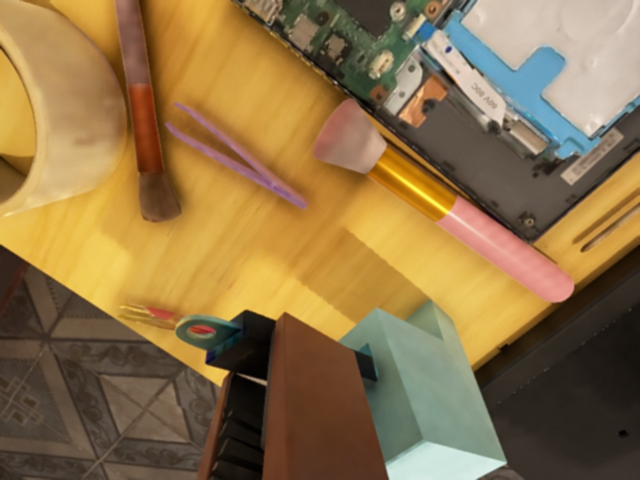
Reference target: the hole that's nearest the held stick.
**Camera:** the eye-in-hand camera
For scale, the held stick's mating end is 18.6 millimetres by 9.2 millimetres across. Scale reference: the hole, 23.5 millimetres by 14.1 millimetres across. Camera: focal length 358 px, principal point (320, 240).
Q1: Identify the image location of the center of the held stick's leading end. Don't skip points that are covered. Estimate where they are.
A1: (358, 379)

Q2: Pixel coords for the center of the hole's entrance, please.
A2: (351, 375)

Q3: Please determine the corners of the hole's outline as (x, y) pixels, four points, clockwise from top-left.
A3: (328, 375), (368, 342), (378, 376), (334, 409)

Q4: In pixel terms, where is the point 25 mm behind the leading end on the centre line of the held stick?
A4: (304, 362)

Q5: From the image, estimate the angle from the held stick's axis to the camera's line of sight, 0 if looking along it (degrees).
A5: 46

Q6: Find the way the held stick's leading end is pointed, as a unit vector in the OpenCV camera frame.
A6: [0.75, 0.43, 0.50]

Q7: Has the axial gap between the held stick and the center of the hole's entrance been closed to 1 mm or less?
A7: Yes

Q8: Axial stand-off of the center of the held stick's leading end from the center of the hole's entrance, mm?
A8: 0.4 mm

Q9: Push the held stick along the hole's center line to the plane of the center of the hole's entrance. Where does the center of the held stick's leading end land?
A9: (358, 380)

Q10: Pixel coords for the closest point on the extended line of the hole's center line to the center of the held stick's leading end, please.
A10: (350, 375)

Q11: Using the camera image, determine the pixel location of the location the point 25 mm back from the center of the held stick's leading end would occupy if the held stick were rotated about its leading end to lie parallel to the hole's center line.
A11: (303, 361)

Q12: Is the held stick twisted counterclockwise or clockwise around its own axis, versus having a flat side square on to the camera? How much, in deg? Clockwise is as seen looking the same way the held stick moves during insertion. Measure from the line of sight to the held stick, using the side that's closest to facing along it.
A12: 36° counterclockwise

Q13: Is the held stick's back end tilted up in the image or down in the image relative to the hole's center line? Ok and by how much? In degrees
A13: 0°

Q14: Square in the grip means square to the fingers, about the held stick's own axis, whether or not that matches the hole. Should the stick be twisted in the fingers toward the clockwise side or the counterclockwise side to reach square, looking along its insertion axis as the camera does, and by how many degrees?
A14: the counterclockwise side, 11 degrees

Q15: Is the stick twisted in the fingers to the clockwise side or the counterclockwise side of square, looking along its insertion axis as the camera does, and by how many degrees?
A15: the clockwise side, 11 degrees

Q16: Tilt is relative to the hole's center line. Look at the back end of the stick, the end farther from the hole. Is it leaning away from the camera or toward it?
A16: Toward it

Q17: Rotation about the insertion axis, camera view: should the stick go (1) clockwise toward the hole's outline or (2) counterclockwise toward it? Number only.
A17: 2

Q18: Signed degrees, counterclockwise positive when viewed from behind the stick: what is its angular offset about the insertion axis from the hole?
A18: -7

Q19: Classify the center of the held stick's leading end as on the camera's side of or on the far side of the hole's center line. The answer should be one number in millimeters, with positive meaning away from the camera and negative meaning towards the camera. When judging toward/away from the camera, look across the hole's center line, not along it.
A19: -4.5

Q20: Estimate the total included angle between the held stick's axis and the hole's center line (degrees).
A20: 2
